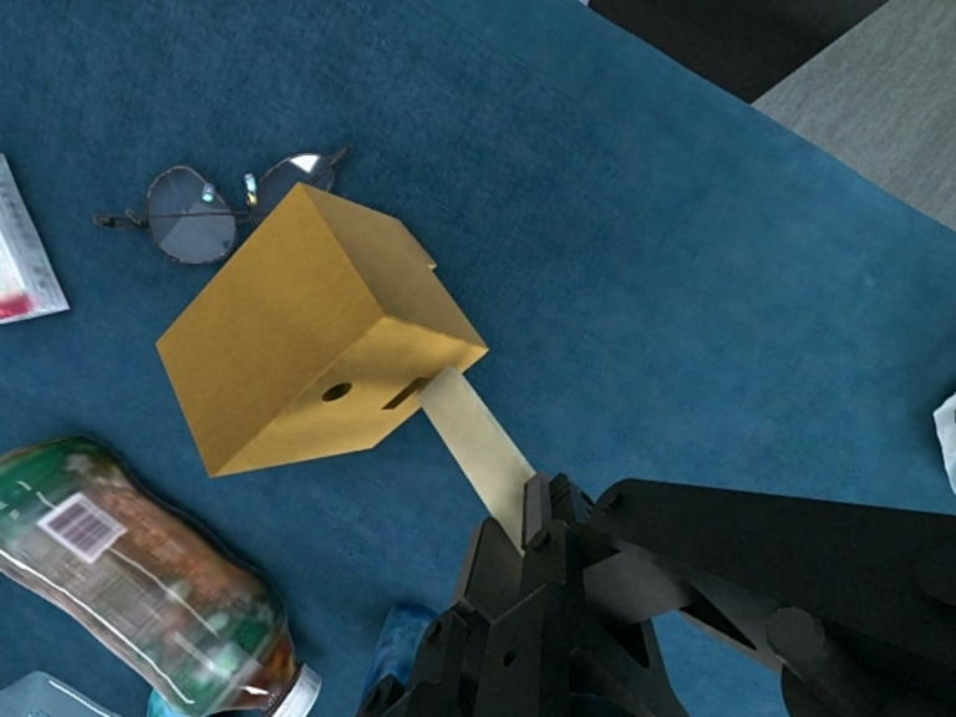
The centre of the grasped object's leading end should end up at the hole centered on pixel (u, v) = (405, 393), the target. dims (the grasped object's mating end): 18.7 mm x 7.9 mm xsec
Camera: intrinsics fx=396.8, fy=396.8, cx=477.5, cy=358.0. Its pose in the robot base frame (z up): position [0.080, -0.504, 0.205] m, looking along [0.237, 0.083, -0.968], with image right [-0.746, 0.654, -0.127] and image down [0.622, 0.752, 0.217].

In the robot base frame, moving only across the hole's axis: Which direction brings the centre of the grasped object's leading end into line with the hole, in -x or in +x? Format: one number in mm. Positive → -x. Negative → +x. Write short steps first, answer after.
Move right ≈ -12.5 mm, along [-0.91, 0.16, -0.37]
Move away from the camera ≈ -5.1 mm, along [0.41, 0.35, -0.84]
x: -12.5 × -0.91 + -5.1 × 0.41 = 9.3 mm
Answer: -9.3

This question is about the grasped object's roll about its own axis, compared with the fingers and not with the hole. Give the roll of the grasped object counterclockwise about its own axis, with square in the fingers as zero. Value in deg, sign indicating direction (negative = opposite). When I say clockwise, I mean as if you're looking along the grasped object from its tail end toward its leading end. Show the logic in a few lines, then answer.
Across its leading end, its midline runs from (421, 398) to (453, 366)
Square in the fingers, that would run from (421, 398) to (452, 366)
So it's rolled about 1° clockwise
Answer: -1

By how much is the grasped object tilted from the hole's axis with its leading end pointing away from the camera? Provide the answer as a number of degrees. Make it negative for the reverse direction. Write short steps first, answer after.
If it were straight, the grasped object would be seen about 72° from end-on
It's seen about 62° from end-on
Its tail end leans 72 - 62 = 10° toward the camera, so its leading end points away from the camera
Answer: +10

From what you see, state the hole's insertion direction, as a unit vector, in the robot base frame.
[0.00, -0.92, -0.39]

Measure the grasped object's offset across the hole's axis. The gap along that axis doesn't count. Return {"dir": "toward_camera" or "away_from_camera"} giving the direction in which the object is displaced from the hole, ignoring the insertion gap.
{"dir": "away_from_camera"}

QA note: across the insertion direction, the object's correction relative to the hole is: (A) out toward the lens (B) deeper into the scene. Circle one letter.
A

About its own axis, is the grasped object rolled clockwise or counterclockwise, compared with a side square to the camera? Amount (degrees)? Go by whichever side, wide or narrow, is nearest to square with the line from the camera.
counterclockwise, 21°

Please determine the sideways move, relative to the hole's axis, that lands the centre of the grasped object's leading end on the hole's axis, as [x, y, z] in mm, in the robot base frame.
[9.4, -3.8, 8.9]

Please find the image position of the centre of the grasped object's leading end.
(437, 382)

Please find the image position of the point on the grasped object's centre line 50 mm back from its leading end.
(510, 488)

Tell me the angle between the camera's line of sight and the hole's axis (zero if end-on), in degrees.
71°

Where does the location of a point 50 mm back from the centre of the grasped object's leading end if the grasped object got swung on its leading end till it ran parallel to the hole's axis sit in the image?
(509, 492)

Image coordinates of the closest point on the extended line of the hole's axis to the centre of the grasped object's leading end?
(407, 396)

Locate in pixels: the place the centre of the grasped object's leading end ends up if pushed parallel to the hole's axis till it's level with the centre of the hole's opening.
(435, 379)
